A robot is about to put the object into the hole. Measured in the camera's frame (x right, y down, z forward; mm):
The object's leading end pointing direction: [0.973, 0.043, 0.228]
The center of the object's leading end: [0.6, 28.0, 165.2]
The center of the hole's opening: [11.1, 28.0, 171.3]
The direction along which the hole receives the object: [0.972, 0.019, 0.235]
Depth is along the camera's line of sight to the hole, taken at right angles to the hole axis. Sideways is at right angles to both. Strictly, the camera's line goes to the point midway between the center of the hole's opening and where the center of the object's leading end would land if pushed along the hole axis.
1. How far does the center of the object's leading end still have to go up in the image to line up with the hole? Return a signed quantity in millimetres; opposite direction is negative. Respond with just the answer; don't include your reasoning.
0.8
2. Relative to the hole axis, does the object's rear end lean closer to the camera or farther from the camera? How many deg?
0 deg
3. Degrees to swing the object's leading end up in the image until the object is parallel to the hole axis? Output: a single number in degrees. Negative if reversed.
1
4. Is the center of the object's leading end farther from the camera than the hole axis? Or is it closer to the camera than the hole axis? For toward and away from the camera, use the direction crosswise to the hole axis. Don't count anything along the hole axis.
Closer
